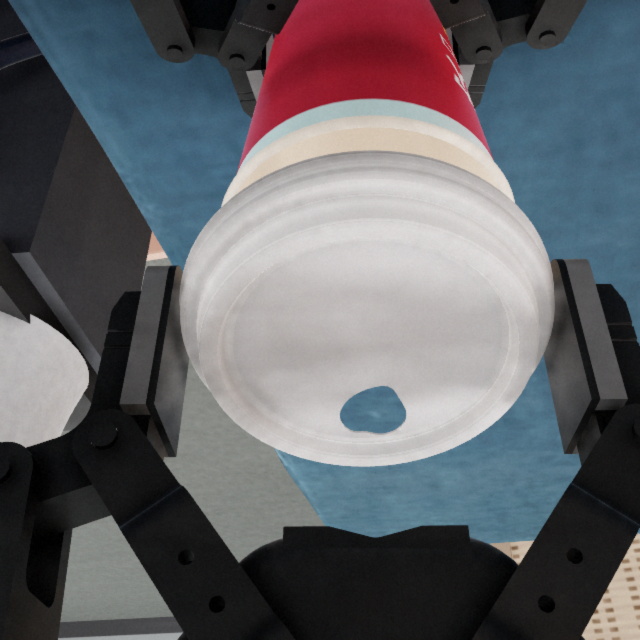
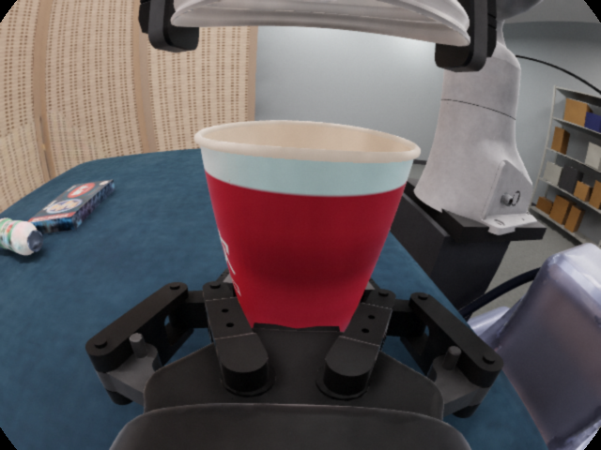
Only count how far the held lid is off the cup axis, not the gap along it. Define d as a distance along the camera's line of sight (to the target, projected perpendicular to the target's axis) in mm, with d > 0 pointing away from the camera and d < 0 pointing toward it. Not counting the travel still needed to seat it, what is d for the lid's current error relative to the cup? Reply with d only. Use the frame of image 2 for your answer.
-14
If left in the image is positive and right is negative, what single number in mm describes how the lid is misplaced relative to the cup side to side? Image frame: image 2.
-2 mm
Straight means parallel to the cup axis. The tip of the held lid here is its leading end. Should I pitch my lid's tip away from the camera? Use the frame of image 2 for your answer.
No.
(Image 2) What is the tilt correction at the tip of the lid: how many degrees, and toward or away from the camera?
13° toward the camera
